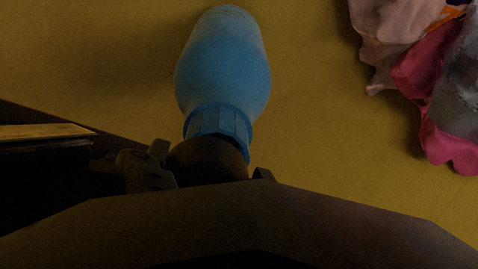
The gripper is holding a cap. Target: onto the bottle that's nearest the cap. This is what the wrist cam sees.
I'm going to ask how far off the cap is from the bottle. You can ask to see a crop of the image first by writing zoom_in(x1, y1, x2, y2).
zoom_in(130, 120, 270, 260)
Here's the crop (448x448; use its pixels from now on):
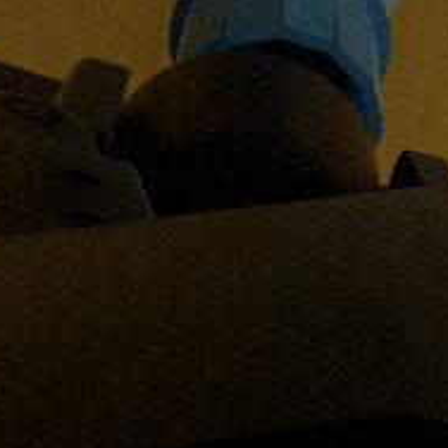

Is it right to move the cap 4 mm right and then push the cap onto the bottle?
Not yet. Swing the cap's back end 6° away from the camera, pivoting on its leading end. Then make that move, and slide it straight on.

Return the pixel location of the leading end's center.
(239, 179)

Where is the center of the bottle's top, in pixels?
(273, 124)

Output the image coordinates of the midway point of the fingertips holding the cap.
(241, 176)

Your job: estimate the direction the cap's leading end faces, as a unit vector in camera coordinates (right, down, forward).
[-0.03, -0.36, 0.93]

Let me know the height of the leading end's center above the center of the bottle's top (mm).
15

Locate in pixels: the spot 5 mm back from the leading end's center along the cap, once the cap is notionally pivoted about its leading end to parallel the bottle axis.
(237, 200)
